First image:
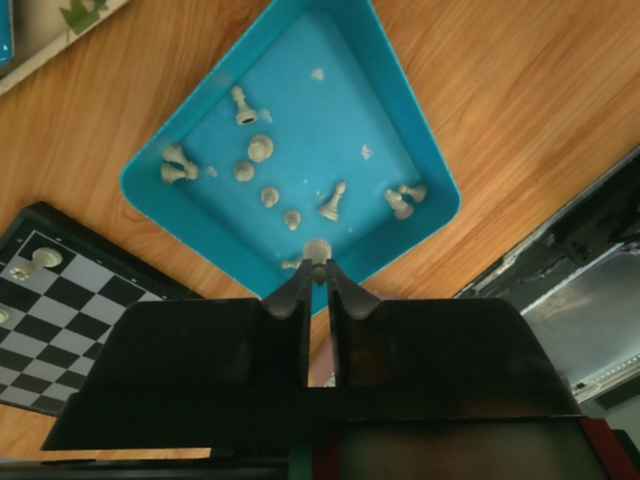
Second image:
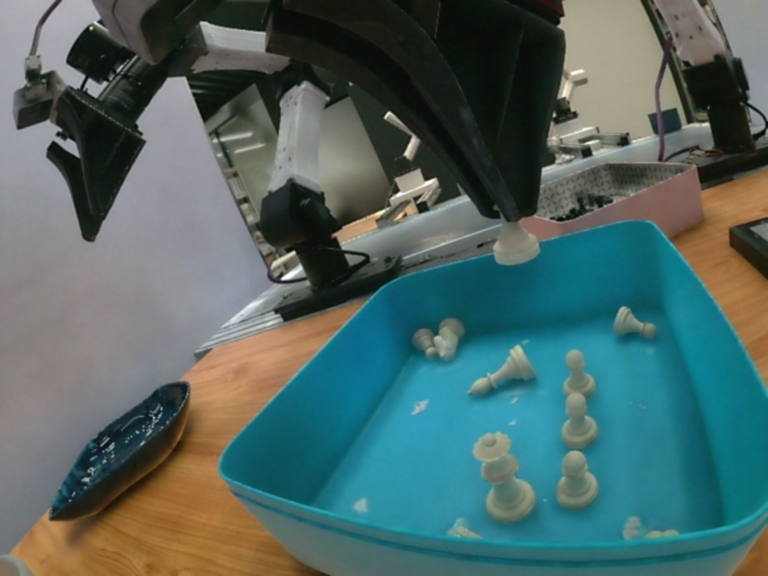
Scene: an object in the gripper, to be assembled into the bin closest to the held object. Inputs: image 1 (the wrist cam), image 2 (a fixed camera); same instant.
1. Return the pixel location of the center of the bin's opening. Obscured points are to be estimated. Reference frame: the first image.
(310, 200)

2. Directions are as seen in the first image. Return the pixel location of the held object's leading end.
(316, 250)

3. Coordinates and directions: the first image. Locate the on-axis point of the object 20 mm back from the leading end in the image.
(318, 266)

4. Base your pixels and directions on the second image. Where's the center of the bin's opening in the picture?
(480, 327)

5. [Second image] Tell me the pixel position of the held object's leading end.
(517, 255)

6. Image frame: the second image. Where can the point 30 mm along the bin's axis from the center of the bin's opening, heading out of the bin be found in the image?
(455, 260)

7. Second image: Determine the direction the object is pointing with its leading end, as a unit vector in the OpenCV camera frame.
[0.35, 0.88, 0.33]

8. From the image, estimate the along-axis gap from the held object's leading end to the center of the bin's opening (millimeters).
17.0 mm

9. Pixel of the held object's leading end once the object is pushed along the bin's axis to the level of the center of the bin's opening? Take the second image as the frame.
(528, 289)

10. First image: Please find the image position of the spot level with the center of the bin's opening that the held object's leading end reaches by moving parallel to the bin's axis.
(314, 238)

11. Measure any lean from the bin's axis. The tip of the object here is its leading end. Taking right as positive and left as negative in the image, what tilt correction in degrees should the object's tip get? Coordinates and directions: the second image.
3°

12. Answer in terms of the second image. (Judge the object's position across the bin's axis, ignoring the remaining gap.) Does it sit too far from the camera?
Yes.

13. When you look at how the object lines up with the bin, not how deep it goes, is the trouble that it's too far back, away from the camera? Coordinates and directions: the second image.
Yes

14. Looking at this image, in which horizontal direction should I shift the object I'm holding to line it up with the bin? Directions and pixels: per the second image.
To the left.

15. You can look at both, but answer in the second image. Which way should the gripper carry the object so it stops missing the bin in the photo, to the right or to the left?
It should carry it to the left.

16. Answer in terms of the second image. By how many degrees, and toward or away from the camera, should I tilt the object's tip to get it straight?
2 degrees, toward the camera.

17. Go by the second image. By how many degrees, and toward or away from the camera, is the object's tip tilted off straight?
2 degrees, away from the camera.

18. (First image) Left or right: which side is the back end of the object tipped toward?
Left

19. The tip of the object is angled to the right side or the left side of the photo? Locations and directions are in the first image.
It is angled to the right side.
